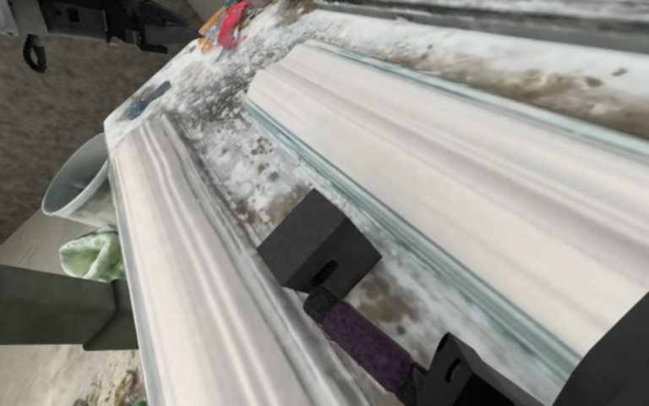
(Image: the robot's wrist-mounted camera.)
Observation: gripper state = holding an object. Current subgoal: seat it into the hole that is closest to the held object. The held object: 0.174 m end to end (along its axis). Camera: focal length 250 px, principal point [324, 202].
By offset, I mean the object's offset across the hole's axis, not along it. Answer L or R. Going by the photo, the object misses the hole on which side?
L

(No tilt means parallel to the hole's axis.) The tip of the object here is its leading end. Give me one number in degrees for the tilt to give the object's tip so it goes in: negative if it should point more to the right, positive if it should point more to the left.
-10°

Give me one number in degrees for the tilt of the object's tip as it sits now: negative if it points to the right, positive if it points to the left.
+10°

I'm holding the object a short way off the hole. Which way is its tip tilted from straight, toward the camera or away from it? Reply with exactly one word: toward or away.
toward
